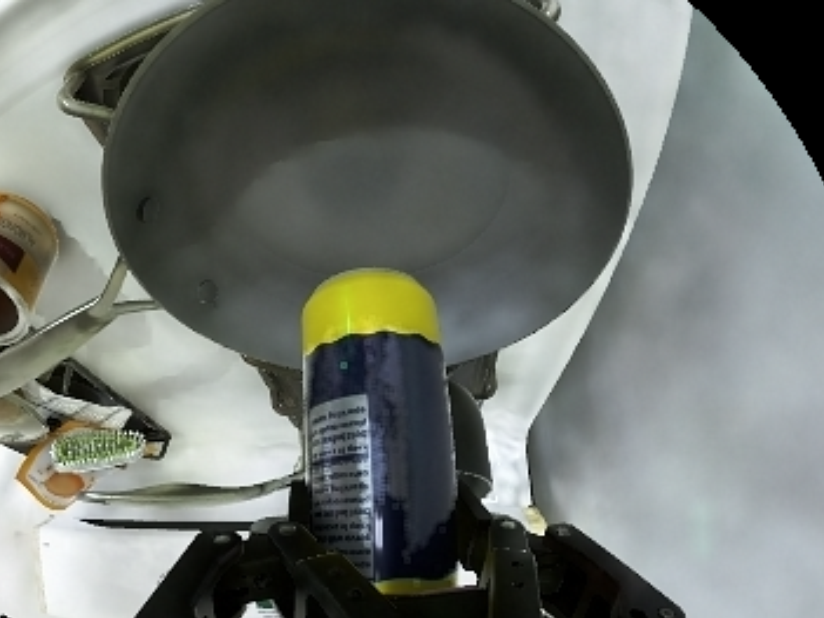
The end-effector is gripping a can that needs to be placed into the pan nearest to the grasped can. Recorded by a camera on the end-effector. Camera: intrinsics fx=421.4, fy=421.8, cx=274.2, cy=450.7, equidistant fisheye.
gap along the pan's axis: 3.7 mm
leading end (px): (367, 298)
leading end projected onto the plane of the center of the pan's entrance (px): (366, 291)
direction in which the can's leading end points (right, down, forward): [-0.01, -0.98, 0.18]
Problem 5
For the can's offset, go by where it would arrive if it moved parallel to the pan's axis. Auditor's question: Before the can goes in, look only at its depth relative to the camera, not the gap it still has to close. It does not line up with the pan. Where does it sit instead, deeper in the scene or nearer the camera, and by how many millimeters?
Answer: Deeper in the scene, 28.4 mm
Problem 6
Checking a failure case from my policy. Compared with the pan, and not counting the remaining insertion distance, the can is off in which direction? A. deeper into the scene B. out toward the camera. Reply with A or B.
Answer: A
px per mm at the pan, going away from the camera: 1.9
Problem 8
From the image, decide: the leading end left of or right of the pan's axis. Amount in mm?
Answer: left, 8.6 mm
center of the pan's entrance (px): (381, 241)
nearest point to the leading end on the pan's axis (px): (382, 248)
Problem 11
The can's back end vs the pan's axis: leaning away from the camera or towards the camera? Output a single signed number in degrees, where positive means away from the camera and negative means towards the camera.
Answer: 10
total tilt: 10 degrees
